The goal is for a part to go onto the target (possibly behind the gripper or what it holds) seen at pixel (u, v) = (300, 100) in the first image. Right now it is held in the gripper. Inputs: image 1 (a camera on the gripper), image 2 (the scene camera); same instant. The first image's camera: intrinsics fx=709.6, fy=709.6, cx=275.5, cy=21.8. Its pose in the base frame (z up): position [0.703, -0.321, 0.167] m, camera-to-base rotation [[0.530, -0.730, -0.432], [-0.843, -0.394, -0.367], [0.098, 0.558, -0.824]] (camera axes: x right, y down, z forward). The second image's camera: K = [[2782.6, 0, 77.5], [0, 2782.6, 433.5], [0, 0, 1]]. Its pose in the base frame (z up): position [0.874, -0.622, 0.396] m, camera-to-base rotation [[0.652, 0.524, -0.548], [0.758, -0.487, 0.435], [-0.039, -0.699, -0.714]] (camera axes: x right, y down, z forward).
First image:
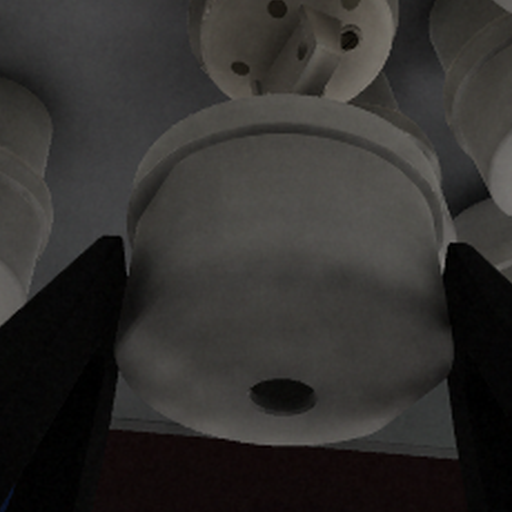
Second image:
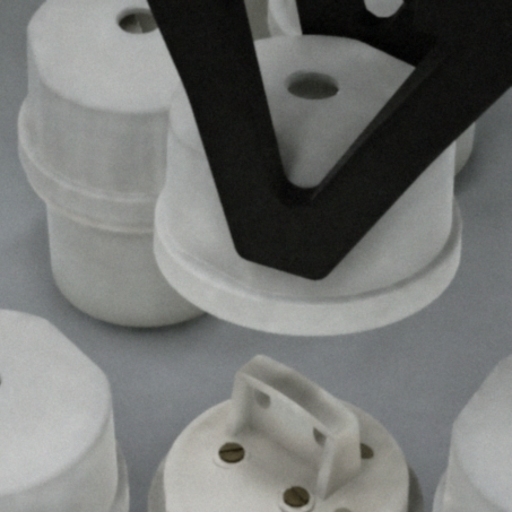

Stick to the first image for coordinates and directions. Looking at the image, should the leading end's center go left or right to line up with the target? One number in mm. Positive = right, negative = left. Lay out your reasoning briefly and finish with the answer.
Leading end at x=285, y=208, target at x=300, y=100
Gap along the axis ≈ 26.8 mm
Pushed straight on, it lands at x=270, y=103
Its miss has a component of 30.2 px left
Scale that way ≈ 5.07 px/mm
Offset = 30.2 / 5.07 = 6.0 mm
Answer: 6.0
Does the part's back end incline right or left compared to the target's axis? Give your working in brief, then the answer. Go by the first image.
Leading end at x=285, y=208
30 mm back along its center line: x=282, y=388
If it were straight, that would be at x=310, y=386
The difference has a component of 28.0 px left
At about 7.63 px/mm, that's 28.0 / 7.63 = 3.7 mm
Its back end leans asin(3.7 / 30) = 7° that way, so its leading end points right
Answer: left
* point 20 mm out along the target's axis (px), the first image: x=315, y=174
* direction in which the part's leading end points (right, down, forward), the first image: [0.02, -0.57, 0.82]
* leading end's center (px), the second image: x=306, y=246
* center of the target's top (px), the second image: x=296, y=386
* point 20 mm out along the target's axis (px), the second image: x=298, y=300
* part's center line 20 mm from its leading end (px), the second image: x=311, y=143
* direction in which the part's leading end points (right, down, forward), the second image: [0.01, 0.78, 0.63]
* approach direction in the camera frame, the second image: [0.04, 0.70, 0.71]
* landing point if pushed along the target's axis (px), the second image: x=303, y=362
